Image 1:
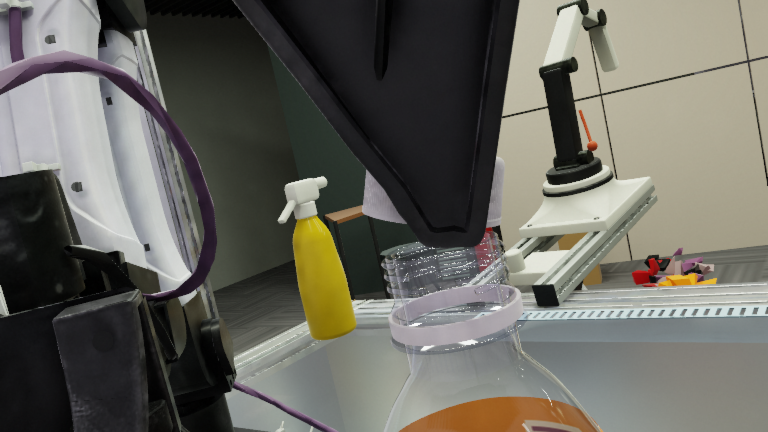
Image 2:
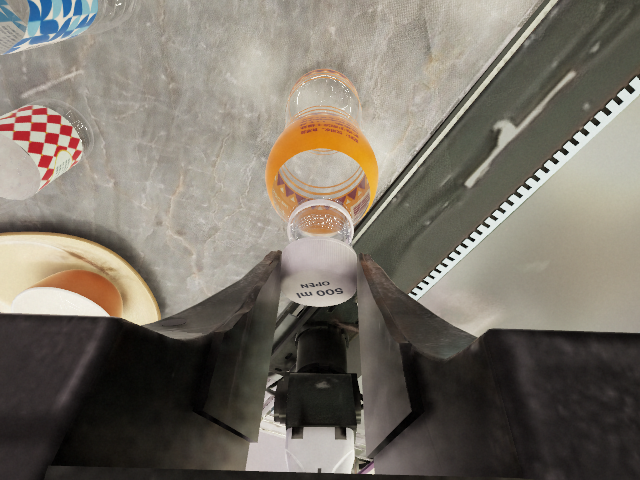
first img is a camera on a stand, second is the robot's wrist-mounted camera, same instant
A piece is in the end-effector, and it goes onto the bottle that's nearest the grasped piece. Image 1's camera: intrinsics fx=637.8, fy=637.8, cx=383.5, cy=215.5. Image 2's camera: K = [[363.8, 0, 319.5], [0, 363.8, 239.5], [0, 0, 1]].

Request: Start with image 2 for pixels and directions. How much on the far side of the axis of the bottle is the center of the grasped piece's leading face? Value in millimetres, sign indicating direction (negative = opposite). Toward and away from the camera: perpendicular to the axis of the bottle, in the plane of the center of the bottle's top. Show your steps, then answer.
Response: Image 2: leading end at (319, 259), bottle at (319, 249)
Image 1: leading end at (431, 216), bottle at (438, 245)
Let g be the gap along the axis, d the offset away from image 2's camera, and s the offset to the right in image 2
s ≈ 0.1 mm
In image 2 it looks 3.8 mm out along the axis: 0.6 g + 0.8 d = 3.8
In image 1 it looks 6.5 mm out along the axis: 0.99 g - 0.01 d + 0.17 s = 6.5
Solving: g = 6.5 mm, d = -0.2 mm
So: -0.2

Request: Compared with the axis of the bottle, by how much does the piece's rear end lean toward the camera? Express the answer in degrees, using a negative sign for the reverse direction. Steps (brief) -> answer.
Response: If it were straight, the piece would be seen about 38° from end-on
It's seen about 56° from end-on
Its rear end leans 56 - 38 = 18° away from the camera, so its leading end points toward the camera
So: -18
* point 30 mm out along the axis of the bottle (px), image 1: (408, 110)
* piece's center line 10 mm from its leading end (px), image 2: (318, 280)
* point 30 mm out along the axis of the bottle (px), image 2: (317, 301)
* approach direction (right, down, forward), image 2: [0.02, -0.58, 0.81]
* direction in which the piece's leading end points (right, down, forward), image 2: [0.02, -0.79, 0.61]
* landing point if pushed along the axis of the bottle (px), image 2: (319, 249)
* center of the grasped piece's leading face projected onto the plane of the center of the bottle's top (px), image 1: (437, 245)

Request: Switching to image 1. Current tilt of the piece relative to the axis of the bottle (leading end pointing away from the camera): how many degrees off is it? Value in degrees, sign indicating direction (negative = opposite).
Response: 1
